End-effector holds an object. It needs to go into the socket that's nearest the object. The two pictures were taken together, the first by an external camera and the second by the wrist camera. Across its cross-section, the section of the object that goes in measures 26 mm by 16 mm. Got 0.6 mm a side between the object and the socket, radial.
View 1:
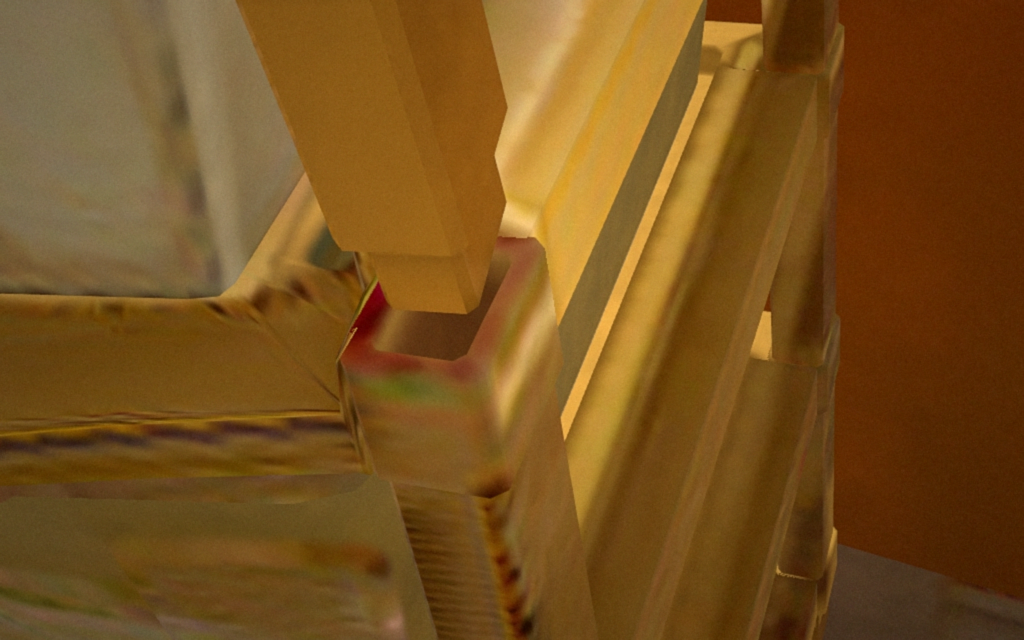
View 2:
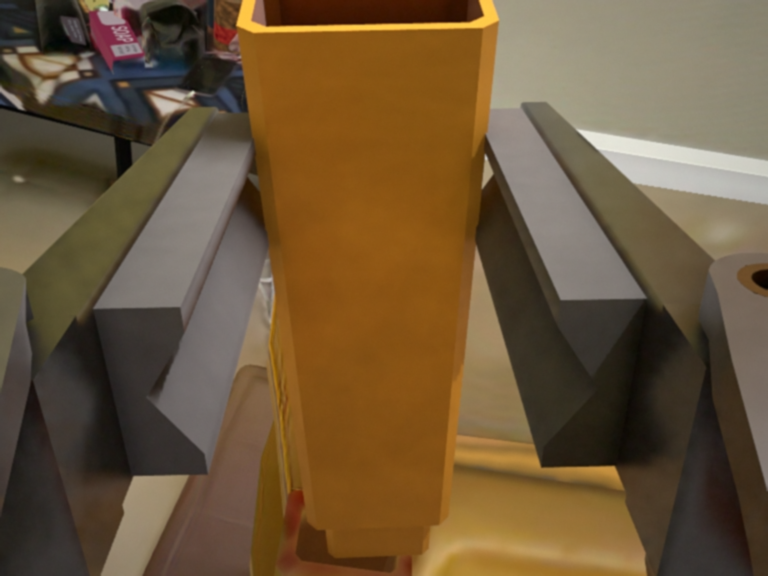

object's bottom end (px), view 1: (447, 250)
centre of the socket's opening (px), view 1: (443, 300)
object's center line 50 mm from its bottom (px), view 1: (376, 26)
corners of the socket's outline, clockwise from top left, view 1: (425, 242), (517, 253), (463, 363), (365, 349)
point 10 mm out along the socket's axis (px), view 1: (433, 255)
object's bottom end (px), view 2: (377, 527)
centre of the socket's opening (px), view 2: (349, 537)
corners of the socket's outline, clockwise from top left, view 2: (303, 501), (400, 515), (397, 574), (293, 560)
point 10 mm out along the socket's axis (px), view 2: (354, 517)
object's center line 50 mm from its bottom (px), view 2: (375, 410)
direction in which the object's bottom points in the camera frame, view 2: [0.00, 0.73, 0.68]
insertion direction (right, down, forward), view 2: [-0.16, 0.73, 0.66]
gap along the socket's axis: 5.0 mm
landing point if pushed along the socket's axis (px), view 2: (374, 537)
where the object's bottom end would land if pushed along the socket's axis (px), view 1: (452, 272)
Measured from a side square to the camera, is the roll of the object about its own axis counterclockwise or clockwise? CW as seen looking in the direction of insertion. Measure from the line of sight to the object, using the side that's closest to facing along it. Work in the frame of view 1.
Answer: clockwise
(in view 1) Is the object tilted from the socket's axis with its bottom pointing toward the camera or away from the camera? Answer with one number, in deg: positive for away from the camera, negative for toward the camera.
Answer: 9
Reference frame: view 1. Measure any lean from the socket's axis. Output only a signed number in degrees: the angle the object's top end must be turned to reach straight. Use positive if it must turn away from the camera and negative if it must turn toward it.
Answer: 9
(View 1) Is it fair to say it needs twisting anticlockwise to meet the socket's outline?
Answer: No
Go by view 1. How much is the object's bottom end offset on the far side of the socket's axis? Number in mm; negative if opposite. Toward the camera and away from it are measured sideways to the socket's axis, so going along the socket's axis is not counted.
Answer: 6.5
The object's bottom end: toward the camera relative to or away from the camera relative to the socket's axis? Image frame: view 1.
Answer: away
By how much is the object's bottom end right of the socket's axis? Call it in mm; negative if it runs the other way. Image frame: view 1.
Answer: 2.5
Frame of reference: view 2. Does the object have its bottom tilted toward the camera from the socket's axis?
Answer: no
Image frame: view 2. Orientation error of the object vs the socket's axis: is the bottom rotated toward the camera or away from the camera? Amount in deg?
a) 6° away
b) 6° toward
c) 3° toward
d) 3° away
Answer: d
